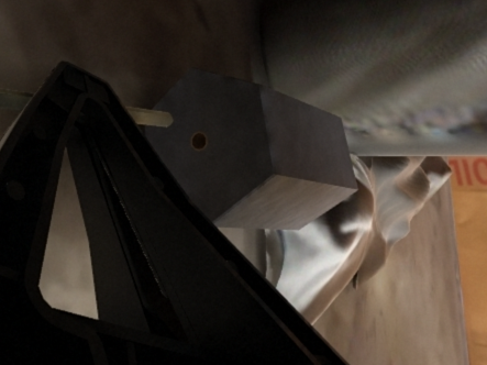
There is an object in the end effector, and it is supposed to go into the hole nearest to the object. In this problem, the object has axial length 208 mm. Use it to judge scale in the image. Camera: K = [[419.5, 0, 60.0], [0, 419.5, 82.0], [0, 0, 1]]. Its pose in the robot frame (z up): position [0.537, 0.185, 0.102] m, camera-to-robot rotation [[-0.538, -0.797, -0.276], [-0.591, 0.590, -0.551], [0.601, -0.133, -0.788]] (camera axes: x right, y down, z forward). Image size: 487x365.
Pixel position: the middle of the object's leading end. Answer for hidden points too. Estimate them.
x=173, y=120

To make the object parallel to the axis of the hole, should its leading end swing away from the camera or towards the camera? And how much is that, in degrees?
1.0° towards

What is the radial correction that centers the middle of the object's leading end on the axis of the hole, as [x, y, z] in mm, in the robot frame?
[-2.5, 2.9, -0.7]

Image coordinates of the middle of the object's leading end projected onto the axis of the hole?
x=170, y=134

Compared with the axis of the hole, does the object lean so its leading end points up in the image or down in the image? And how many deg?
4.7° up

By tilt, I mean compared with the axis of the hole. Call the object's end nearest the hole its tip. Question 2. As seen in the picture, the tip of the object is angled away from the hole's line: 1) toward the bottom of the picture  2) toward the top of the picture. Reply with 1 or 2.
2

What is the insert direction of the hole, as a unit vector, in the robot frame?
[-0.76, -0.65, 0.00]

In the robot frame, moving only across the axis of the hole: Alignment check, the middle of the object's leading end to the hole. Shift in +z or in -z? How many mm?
0.7 mm -z

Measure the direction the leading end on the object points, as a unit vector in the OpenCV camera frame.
[0.80, 0.14, 0.58]

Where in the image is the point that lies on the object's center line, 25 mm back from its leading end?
x=105, y=111

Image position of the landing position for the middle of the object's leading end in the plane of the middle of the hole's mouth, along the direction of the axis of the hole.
x=201, y=127

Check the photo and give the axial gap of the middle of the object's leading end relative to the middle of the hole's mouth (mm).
12.6
